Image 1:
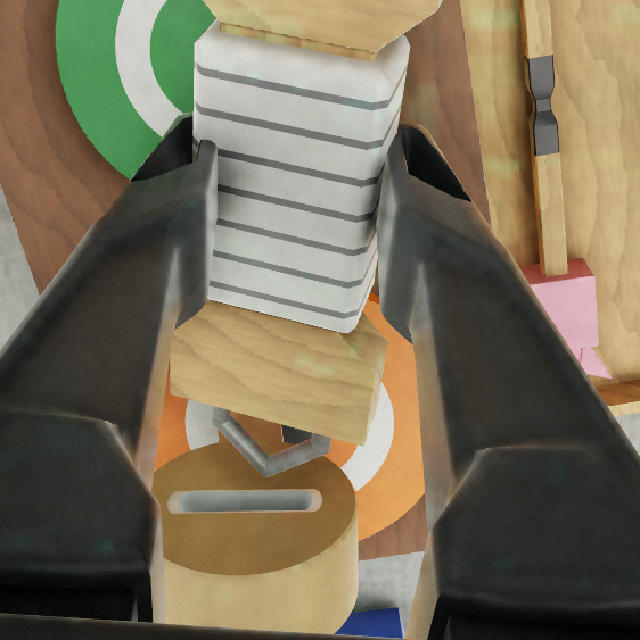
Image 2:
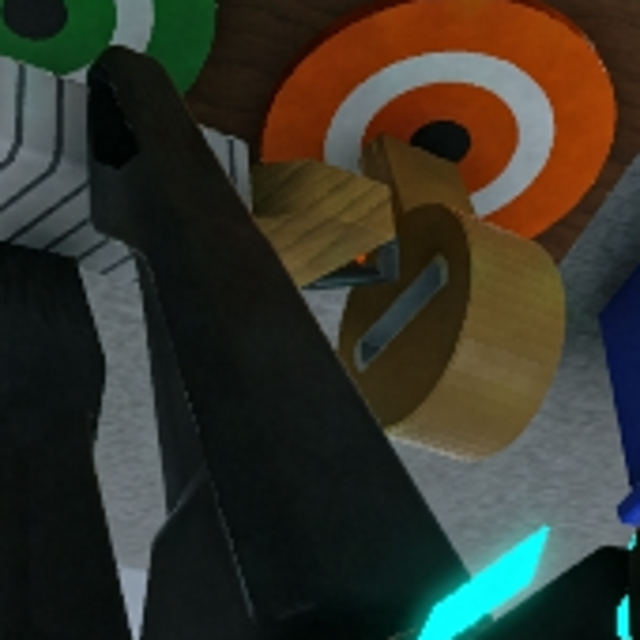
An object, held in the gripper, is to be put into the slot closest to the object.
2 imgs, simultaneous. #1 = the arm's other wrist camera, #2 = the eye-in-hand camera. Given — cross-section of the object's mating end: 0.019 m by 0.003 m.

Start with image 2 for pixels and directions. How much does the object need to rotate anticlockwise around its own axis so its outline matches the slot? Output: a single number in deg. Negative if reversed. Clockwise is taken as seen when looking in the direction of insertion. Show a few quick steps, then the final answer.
Across its leading end, its midline runs from (394, 265) to (397, 284)
Matched to the slot, that would run from (393, 267) to (399, 282)
So it's rolled about 16° clockwise
Answer: +16
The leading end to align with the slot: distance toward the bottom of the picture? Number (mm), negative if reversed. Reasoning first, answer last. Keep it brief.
Leading end at (396, 274), slot at (399, 313)
Gap along the axis ≈ 2.3 mm
Pushed straight in, it lands at (408, 279)
Its miss has a component of 35.1 px toward the top of the picture
Scale that way ≈ 6.73 px/mm
Offset = 35.1 / 6.73 = 5.2 mm
Answer: +5.2
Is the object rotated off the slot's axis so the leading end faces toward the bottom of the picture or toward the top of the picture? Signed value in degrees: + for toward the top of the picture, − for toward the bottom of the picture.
+3
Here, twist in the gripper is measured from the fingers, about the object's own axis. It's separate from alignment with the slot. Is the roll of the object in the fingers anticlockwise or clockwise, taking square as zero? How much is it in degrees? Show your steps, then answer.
Across its leading end, its midline runs from (394, 265) to (397, 284)
Square in the fingers, that would run from (392, 267) to (399, 282)
So it's rolled about 16° clockwise
Answer: 16° clockwise
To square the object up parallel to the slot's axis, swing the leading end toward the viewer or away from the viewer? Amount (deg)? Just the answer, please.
13° toward
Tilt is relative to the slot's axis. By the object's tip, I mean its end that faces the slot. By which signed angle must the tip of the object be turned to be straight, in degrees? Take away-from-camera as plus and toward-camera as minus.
-13°
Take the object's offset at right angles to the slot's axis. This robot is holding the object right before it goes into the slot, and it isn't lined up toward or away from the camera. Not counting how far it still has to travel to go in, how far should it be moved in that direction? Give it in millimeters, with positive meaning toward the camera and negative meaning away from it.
+0.9 mm
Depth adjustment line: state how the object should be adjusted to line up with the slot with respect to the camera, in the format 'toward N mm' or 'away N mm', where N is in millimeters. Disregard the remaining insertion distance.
toward 0.9 mm
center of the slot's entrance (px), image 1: (244, 501)
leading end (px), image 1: (266, 473)
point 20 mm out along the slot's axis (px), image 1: (237, 391)
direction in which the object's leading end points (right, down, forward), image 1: [-0.07, 0.77, 0.63]
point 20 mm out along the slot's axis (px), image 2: (285, 272)
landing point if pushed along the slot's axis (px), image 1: (267, 485)
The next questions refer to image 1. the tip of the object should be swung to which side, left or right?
right
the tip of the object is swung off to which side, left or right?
left
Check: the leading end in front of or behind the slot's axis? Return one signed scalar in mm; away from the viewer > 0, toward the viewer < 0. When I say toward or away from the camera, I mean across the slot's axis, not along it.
+3.8
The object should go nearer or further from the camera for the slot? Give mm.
Nearer, 3.8 mm.
